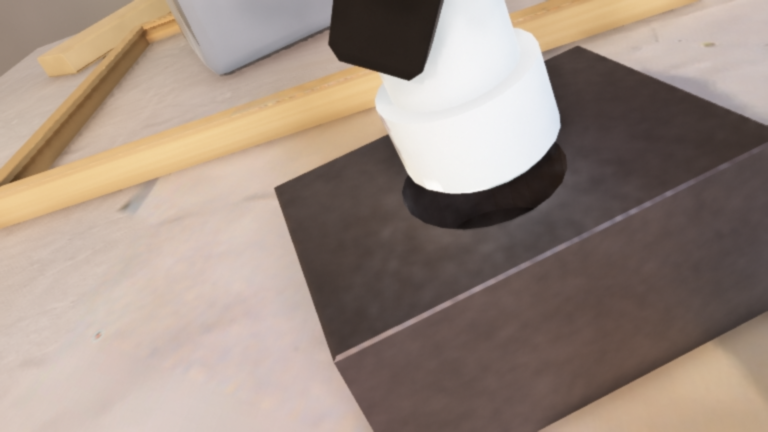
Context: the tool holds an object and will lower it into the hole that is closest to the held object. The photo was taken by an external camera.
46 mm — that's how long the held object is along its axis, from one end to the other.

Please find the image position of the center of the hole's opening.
(480, 174)
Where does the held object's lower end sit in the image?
(482, 146)
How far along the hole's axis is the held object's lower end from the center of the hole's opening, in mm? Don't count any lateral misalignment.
4.8 mm
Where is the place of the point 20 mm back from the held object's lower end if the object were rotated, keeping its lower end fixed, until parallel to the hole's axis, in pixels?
(461, 69)
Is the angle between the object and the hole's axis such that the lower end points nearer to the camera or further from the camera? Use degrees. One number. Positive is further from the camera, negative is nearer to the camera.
2
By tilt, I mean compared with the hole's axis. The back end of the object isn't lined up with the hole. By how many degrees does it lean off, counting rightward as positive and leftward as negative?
-5°
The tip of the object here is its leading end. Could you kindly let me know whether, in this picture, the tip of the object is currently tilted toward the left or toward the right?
The tip is tilted toward the right.
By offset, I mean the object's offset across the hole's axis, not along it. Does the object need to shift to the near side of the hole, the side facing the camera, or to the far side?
near
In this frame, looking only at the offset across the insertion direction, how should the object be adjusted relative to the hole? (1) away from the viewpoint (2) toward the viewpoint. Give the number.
2
